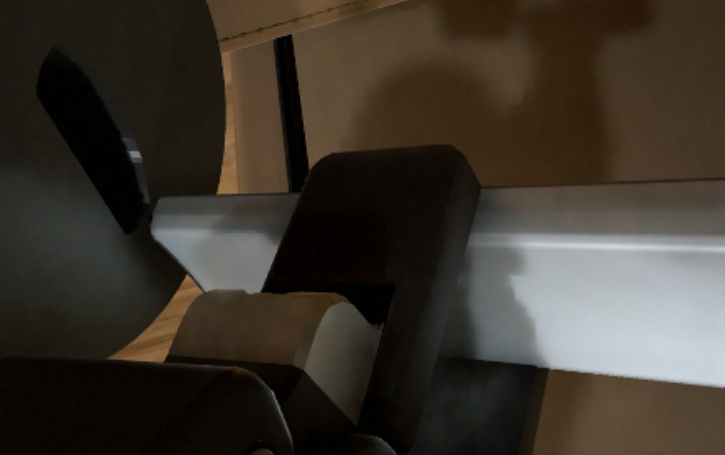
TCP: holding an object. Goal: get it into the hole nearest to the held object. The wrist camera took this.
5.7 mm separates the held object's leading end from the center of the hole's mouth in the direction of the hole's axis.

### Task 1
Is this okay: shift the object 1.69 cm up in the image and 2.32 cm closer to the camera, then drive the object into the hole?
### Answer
No. Tilt the object's tail end 7° down in the image and 11° farther from the camera, pivoting on its leading end. Then make that move, and slide it straight in.
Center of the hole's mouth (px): (102, 140)
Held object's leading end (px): (200, 265)
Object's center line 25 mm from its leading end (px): (322, 270)
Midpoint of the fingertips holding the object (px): (447, 253)
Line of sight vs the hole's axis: 51°
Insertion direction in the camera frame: [-0.89, -0.16, 0.42]
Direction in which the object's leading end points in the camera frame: [-0.81, -0.02, 0.58]
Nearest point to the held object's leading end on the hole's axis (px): (134, 144)
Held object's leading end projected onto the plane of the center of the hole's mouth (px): (172, 260)
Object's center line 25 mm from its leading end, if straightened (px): (334, 291)
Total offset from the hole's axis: 2.87 cm
